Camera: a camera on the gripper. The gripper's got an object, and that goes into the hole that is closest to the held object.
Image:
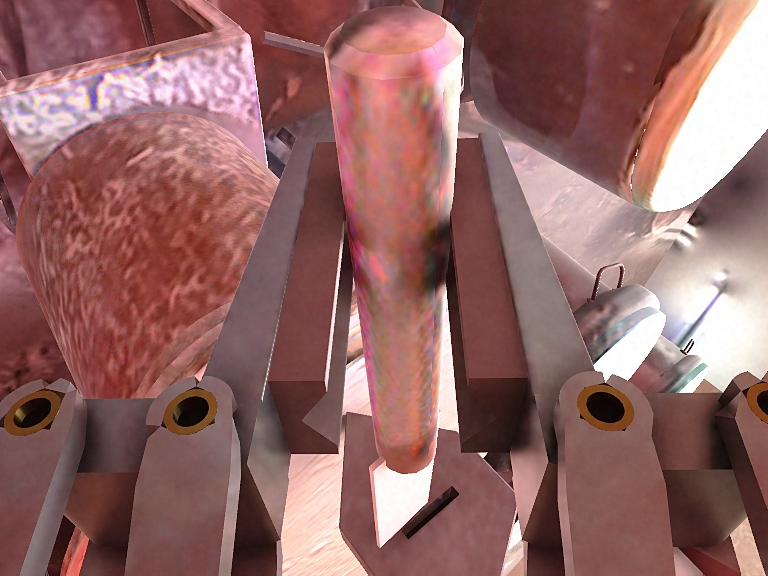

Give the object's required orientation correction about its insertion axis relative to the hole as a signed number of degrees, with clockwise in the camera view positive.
3°

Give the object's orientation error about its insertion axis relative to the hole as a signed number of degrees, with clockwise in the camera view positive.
-3°

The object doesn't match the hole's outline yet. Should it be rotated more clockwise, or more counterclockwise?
It should be rotated more clockwise.

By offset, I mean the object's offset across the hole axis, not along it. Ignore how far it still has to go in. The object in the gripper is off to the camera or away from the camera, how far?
To the camera, 10.2 mm.

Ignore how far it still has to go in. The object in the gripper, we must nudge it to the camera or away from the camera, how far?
Away from the camera, 10.2 mm.

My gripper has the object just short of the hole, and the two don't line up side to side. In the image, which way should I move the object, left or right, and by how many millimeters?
Right, 12.7 mm

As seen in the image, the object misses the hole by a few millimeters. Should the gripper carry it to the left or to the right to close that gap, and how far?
To the right, 12.7 mm
